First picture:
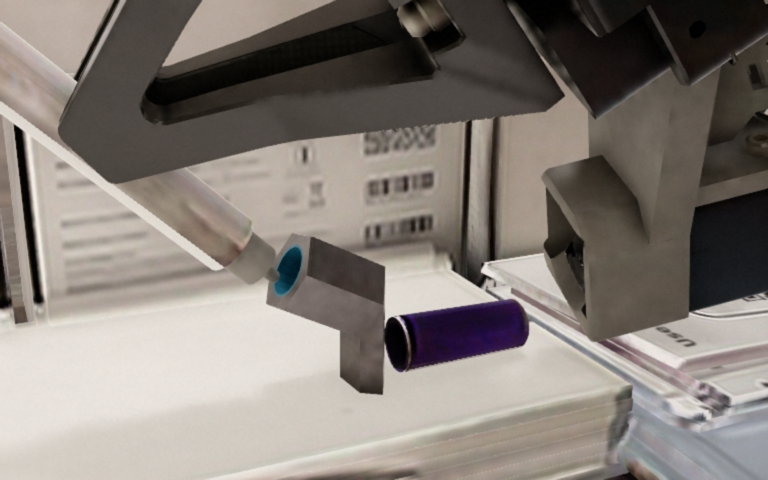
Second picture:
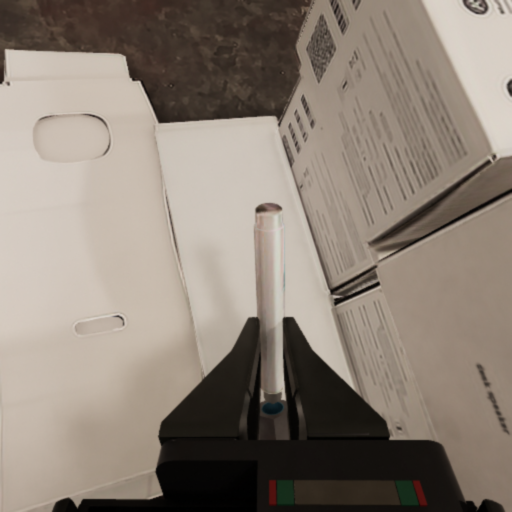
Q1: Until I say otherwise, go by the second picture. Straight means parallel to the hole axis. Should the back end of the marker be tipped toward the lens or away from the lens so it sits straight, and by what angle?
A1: Away from the lens, 15°

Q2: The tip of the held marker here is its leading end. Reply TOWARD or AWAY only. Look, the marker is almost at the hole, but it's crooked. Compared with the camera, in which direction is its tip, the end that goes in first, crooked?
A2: AWAY

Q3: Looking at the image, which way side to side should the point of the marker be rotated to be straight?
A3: Right

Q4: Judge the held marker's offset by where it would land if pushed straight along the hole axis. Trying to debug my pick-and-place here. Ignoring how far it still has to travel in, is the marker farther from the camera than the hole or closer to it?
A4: Farther

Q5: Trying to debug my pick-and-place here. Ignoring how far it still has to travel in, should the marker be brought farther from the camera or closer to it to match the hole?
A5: Closer

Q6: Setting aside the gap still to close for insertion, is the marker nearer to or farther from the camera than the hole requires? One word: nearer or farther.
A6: farther
